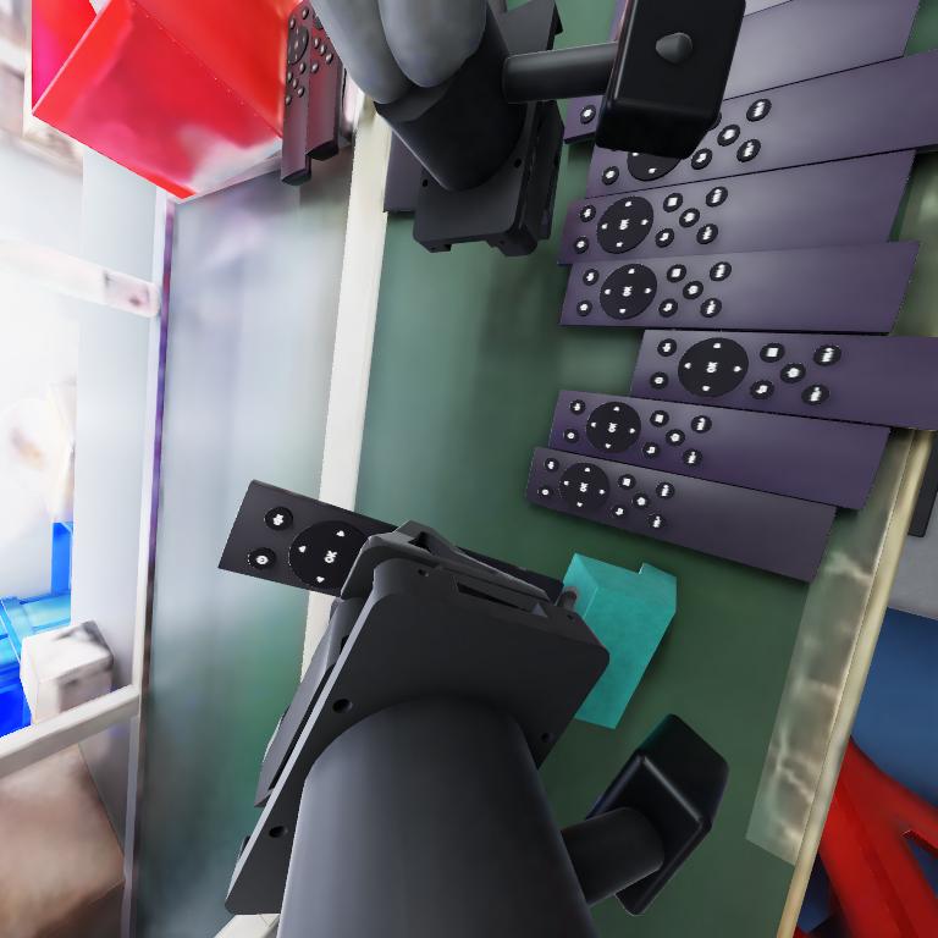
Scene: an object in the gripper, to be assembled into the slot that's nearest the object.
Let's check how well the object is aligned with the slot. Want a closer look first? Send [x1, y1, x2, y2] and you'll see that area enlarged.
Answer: [260, 420, 640, 800]
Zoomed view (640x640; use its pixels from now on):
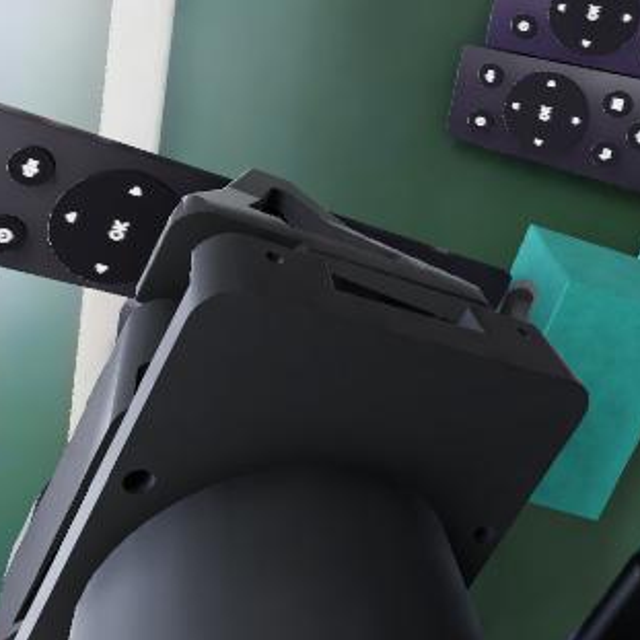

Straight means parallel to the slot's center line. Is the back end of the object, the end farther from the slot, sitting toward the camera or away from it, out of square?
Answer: Toward the camera

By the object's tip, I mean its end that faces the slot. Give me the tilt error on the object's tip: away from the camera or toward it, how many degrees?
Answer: Away from the camera, 17°

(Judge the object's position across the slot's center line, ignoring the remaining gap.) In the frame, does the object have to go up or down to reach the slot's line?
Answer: It has to go down in the frame.

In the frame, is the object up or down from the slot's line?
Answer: It's up from the line in the frame.

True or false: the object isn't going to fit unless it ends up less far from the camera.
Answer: True

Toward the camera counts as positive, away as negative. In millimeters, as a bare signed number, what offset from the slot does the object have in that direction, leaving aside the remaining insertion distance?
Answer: -4.4

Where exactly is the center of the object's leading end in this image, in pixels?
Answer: [475, 315]

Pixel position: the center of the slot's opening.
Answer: [501, 341]

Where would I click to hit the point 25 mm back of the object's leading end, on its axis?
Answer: [417, 298]

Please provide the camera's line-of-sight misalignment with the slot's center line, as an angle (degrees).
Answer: 66 degrees

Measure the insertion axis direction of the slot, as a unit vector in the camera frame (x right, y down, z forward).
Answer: [0.95, 0.31, 0.08]

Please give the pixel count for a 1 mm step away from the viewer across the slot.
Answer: 1.2

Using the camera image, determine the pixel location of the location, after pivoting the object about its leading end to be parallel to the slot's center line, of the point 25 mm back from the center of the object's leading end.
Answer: [409, 295]

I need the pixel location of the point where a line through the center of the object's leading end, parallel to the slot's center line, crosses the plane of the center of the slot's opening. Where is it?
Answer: [499, 322]
